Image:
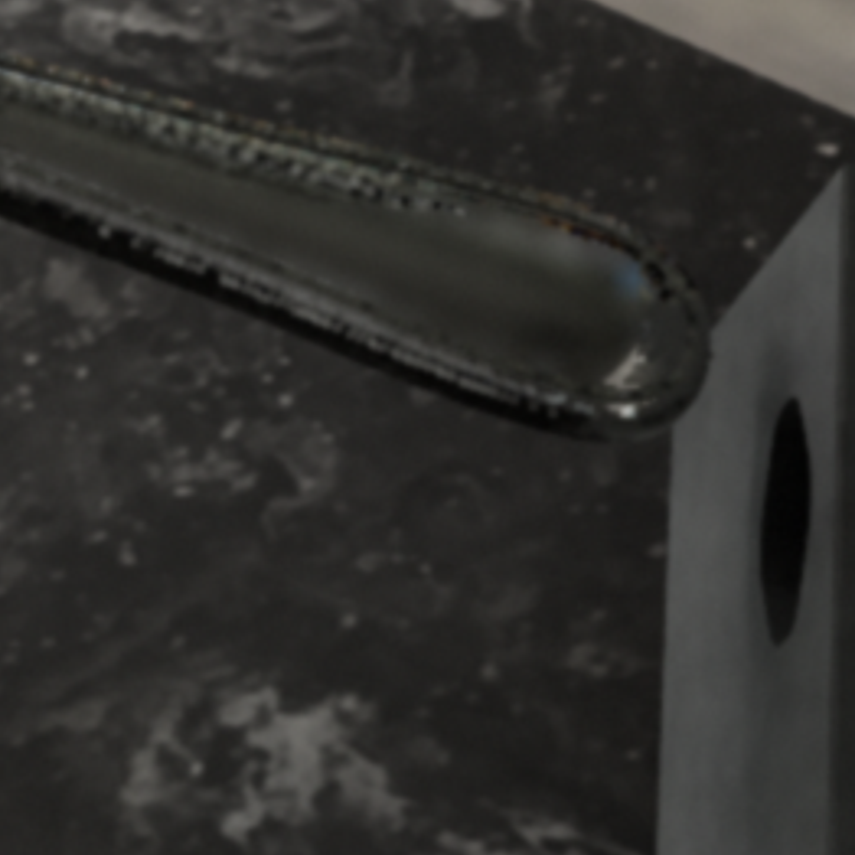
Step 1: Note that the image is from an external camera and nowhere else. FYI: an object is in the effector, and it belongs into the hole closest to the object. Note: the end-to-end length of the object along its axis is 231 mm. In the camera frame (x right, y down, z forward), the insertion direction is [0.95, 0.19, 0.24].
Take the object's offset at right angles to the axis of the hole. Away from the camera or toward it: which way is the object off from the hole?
away
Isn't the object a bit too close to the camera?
No
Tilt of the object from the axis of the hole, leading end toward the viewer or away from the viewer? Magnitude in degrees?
4 degrees away
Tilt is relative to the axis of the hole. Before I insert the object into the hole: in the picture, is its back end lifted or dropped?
Lifted
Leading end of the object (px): x=704, y=363
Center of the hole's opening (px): x=785, y=520
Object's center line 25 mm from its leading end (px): x=443, y=278
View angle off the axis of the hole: 72 degrees
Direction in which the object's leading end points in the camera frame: [0.91, 0.29, 0.31]
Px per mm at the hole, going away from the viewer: 3.7
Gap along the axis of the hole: 0.64 cm
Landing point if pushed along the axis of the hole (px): x=773, y=376
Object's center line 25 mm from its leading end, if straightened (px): x=430, y=307
